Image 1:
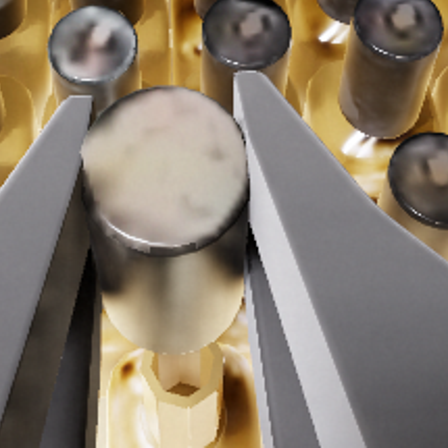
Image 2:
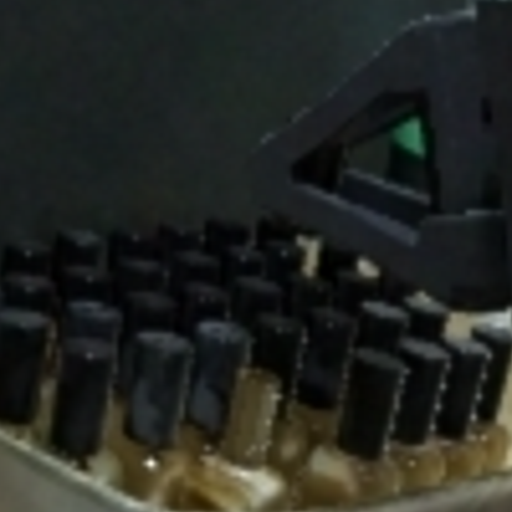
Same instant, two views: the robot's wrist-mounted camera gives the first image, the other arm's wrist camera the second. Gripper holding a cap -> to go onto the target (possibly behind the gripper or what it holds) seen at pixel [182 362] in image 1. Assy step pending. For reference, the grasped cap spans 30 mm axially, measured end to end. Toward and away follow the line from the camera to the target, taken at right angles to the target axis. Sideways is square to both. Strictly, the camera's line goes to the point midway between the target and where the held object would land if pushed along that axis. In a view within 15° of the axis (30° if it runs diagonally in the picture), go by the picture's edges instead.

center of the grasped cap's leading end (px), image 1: [172, 278]
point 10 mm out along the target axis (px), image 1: [181, 338]
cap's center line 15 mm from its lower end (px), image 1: [168, 225]
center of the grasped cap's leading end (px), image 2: [299, 230]
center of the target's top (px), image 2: [259, 377]
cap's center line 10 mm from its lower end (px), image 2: [306, 194]
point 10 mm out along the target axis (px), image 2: [265, 343]
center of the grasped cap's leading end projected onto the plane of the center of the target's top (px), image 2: [270, 383]
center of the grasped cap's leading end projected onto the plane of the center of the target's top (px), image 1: [176, 397]
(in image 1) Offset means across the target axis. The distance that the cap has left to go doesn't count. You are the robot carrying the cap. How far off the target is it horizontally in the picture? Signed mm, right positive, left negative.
-1 mm
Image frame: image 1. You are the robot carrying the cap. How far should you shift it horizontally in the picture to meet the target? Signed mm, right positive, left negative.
+1 mm
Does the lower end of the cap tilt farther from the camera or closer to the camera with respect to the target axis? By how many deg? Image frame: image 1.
1° farther
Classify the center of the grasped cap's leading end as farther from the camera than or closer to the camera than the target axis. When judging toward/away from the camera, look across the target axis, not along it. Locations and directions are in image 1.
closer
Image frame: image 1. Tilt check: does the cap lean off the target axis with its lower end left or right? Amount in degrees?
0°
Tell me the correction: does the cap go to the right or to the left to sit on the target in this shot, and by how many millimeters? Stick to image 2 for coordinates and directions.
To the left, 3 millimeters
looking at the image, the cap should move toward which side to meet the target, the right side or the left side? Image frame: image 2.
the left side
